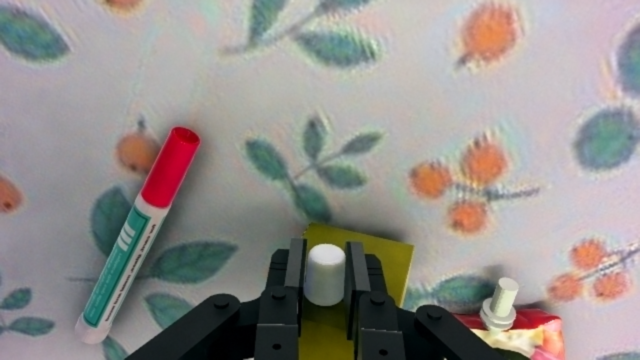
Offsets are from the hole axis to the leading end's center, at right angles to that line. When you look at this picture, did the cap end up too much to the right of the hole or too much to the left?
left

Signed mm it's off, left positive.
2.1 mm

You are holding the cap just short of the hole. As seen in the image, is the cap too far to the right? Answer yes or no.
No

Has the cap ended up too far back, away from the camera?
No

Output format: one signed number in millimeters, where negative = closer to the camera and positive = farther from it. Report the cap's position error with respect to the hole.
-4.0

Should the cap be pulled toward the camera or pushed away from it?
pushed
